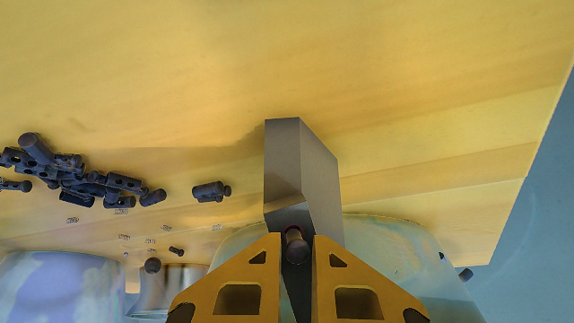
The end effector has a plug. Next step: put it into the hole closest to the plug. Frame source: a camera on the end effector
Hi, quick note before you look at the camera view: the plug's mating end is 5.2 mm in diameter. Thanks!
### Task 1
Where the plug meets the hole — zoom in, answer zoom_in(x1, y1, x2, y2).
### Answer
zoom_in(240, 200, 340, 300)
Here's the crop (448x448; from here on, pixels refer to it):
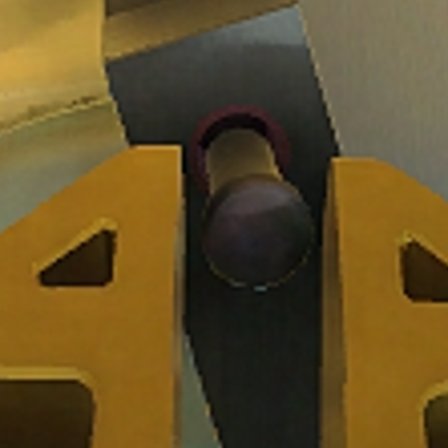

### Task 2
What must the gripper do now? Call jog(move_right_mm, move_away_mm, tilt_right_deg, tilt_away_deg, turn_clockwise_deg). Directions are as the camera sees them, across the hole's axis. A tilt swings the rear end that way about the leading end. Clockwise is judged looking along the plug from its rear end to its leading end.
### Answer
jog(0.1, 0.2, 0, -1, 0)
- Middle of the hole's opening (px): (238, 154)
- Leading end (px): (238, 159)
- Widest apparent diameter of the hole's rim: 84 px
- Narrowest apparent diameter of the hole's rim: 81 px
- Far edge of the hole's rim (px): (249, 194)
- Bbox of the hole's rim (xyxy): [196, 113, 280, 195]
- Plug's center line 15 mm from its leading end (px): (255, 227)
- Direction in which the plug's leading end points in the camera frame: [-0.06, -0.09, 0.99]
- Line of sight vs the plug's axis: 17°
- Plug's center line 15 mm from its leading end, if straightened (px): (255, 222)
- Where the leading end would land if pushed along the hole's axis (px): (236, 152)
